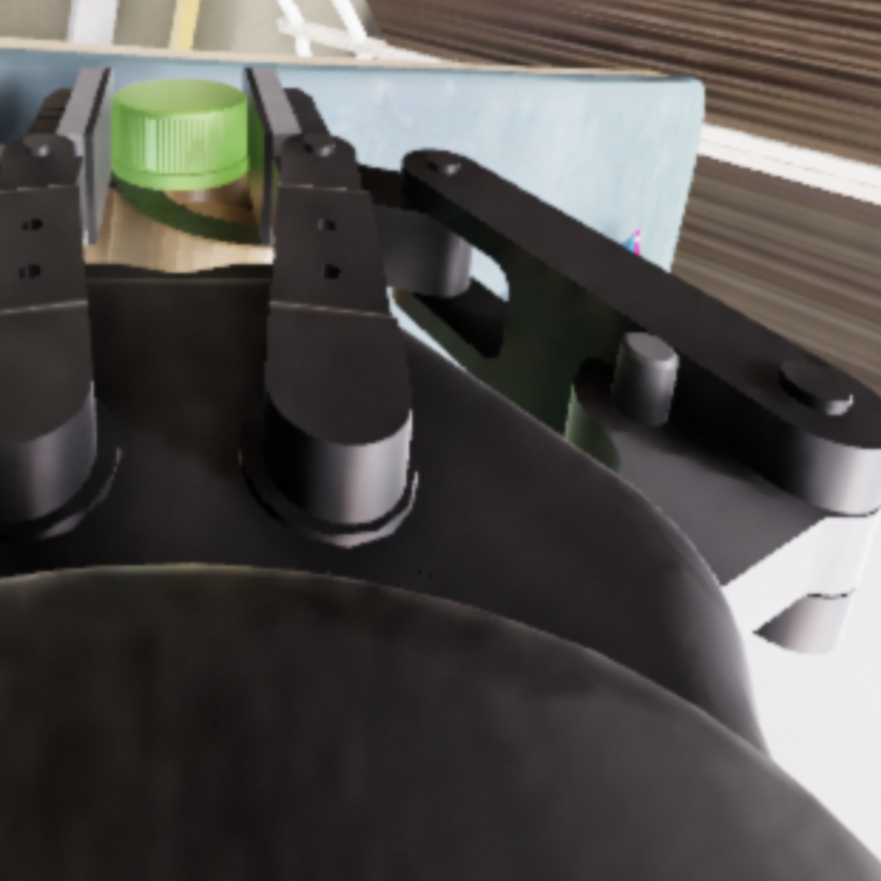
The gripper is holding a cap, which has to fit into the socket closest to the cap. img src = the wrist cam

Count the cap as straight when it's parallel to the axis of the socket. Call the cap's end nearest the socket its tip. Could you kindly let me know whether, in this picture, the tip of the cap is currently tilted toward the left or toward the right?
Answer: The tip is tilted toward the right.
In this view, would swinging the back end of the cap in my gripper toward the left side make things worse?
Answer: Yes
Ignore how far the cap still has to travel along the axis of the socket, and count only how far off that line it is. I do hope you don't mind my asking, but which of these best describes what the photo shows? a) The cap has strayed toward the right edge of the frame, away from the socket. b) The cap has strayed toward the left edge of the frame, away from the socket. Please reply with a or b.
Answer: b
